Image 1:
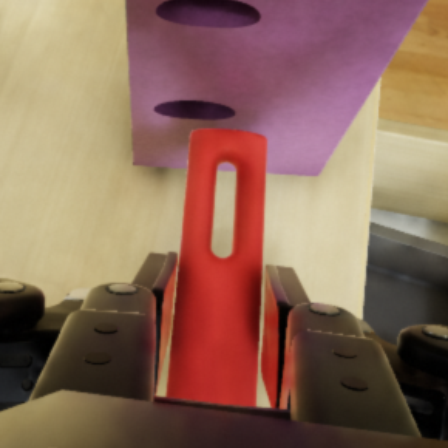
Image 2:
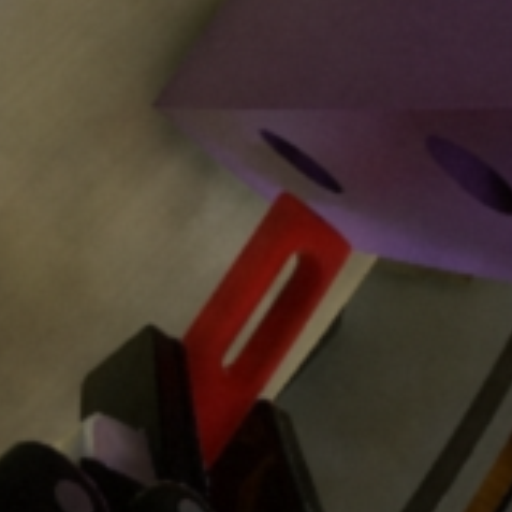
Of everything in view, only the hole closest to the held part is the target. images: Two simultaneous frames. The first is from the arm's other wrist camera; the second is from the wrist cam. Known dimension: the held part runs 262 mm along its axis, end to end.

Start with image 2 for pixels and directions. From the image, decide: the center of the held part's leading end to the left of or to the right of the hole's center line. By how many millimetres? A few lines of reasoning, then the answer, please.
Leading end at [322, 218], hole at [303, 163]
Gap along the axis ≈ 6.6 mm
Pushed straight in, it lands at [337, 190]
Its miss has a component of 42.5 px to the right
Scale that way ≈ 5.0 px/mm
Offset = 42.5 / 5.0 = 8.5 mm
Answer: right, 8.5 mm

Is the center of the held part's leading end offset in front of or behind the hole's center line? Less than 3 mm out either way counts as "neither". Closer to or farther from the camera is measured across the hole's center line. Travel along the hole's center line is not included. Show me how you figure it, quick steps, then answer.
Image 2: leading end at [322, 218], hole at [303, 163]
Image 1: leading end at [229, 131], hole at [194, 110]
Let g be the gap along the axis, d the offset away from image 2's camera, and s the offset to the right in image 2
s ≈ 8.5 mm
In image 2 it looks 7.8 mm out along the axis: 0.96 g + 0.29 d - 0.01 s = 7.8
In image 1 it looks 10.0 mm across the axis (right is positive): 0.55 d + 0.84 s = 10.0
Solving: g = 6.6 mm, d = 5.2 mm
Answer: behind

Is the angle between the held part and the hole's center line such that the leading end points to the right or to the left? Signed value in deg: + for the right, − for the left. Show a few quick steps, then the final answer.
Leading end at [322, 218]
30 mm back along its center line: [239, 342]
If it were straight, that would be at [249, 348]
The difference has a component of 11.7 px to the left
At about 5.3 px/mm, that's 11.7 / 5.3 = 2.2 mm
Its rear end leans asin(2.2 / 30) = 4° that way, so its leading end points to the right
Answer: 4
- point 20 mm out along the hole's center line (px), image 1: [192, 174]
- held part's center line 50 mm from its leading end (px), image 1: [214, 315]
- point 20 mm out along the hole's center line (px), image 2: [253, 250]
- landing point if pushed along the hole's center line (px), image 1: [230, 111]

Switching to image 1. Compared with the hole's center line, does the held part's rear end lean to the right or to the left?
left
